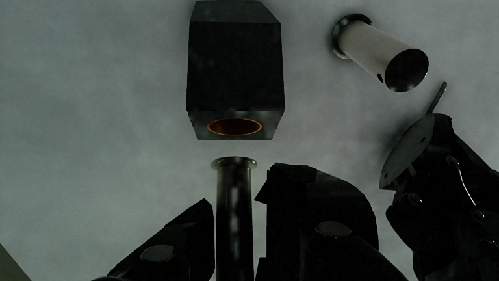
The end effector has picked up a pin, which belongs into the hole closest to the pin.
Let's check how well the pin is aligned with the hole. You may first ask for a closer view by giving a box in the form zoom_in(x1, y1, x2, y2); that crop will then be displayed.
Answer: zoom_in(80, 21, 340, 281)
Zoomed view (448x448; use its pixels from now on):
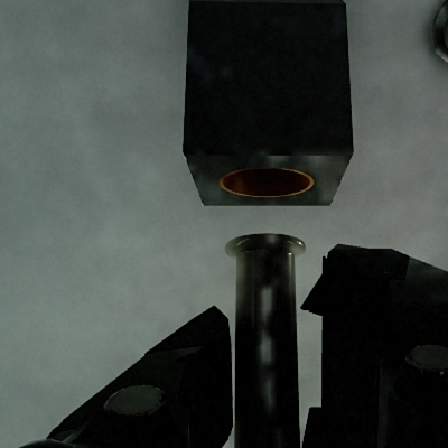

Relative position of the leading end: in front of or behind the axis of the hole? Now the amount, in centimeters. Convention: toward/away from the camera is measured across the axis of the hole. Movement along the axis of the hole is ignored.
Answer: 0.2 cm in front

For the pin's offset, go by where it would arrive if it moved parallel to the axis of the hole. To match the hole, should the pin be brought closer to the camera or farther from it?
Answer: Farther

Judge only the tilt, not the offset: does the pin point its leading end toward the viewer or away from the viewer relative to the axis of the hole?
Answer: Away

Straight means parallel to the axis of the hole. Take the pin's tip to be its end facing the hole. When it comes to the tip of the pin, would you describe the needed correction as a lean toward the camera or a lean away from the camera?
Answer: Toward

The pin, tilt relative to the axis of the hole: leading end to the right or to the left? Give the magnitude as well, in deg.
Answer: 0 deg

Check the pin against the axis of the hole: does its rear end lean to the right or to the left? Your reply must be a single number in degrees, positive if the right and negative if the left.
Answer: 0
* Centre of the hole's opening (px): [266, 183]
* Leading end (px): [265, 243]
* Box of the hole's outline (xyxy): [222, 168, 310, 196]
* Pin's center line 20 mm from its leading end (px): [266, 330]
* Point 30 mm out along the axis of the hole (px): [267, 306]
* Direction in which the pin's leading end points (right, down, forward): [-0.03, -0.94, 0.33]
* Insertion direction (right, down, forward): [-0.02, -0.96, 0.27]
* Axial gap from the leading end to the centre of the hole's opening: 1.5 cm
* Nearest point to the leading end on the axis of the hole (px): [266, 245]
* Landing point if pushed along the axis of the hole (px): [265, 181]
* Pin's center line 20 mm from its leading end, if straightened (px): [265, 330]
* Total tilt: 4 deg
